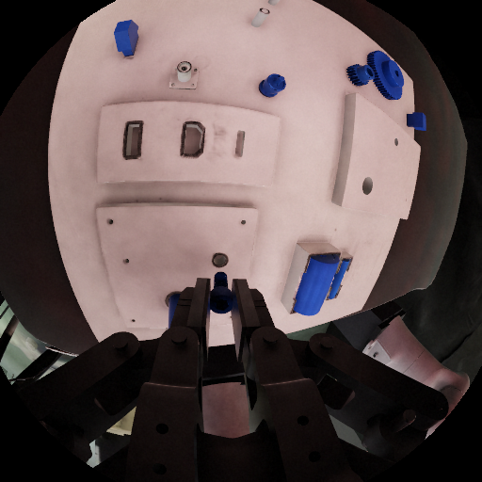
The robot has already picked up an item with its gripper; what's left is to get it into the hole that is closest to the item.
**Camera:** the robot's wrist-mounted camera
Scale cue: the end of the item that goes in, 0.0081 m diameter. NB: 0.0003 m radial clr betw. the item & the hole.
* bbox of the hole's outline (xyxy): [213, 254, 225, 265]
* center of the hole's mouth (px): [219, 260]
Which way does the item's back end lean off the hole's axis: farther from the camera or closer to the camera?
closer
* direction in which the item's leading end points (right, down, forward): [-0.11, -0.34, 0.93]
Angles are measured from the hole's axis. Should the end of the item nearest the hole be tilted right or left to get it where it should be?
left
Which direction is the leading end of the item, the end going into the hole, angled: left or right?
right
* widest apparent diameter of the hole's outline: 12 px
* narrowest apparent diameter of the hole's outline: 10 px
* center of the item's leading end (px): [220, 276]
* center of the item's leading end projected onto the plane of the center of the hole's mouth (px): [215, 260]
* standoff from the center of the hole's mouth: 20 mm
